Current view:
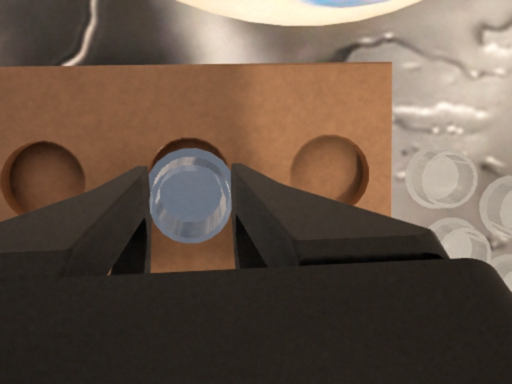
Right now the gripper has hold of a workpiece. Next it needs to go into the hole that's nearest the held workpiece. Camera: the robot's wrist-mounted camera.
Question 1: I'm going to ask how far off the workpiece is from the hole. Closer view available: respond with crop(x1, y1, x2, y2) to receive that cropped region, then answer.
crop(90, 100, 240, 250)
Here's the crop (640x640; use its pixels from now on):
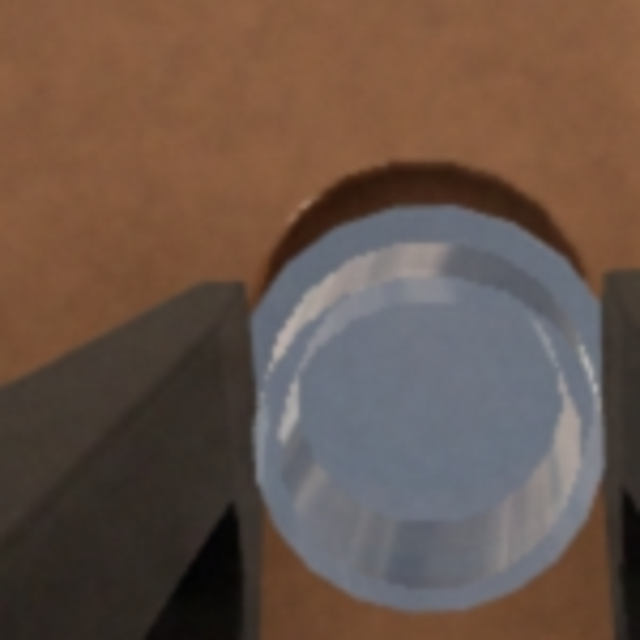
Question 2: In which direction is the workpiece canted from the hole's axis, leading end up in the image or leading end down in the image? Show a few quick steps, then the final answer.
Leading end at (430, 389)
10 mm back along its center line: (430, 432)
If it were straight, that would be at (424, 407)
The difference has a component of 25.1 px down in the image
At about 17.69 px/mm, that's 25.1 / 17.69 = 1.4 mm
Its back end leans asin(1.4 / 10) = 8° that way, so its leading end points up in the image
Final answer: Up
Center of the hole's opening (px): (422, 335)
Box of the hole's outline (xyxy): [246, 160, 596, 507]
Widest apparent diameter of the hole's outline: 352 px
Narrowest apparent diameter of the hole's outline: 343 px
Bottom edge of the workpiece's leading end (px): (433, 571)
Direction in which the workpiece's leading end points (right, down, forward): [-0.10, -0.25, 0.96]
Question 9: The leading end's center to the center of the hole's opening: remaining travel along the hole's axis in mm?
Unclear from nearly end-on: roughly 23 to 42 mm. A side view would settle it.
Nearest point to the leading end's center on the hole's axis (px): (404, 377)
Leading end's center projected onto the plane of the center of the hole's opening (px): (444, 344)
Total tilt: 8 degrees
